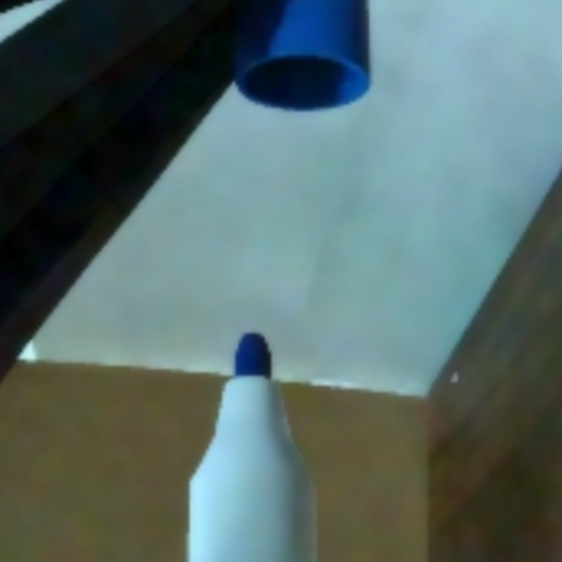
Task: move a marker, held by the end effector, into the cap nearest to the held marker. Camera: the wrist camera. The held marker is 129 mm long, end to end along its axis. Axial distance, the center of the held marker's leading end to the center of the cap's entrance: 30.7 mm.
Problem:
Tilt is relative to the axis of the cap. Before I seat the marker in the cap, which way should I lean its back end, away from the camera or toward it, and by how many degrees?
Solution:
Away from the camera, by 13 degrees.
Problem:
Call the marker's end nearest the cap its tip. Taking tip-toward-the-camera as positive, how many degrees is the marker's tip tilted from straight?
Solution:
-13 degrees
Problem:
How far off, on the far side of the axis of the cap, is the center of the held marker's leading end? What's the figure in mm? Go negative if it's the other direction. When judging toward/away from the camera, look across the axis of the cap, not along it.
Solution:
0.3
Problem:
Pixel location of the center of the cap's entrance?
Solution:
(302, 83)
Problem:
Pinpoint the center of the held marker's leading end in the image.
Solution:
(252, 332)
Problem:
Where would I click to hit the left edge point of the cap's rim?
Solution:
(242, 83)
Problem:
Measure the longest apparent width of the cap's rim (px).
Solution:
120 px
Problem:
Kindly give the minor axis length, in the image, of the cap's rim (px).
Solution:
52 px
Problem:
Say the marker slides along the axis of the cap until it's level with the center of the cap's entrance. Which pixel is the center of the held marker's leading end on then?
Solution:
(255, 84)
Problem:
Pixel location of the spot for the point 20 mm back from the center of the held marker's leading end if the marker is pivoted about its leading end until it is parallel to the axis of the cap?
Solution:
(251, 513)
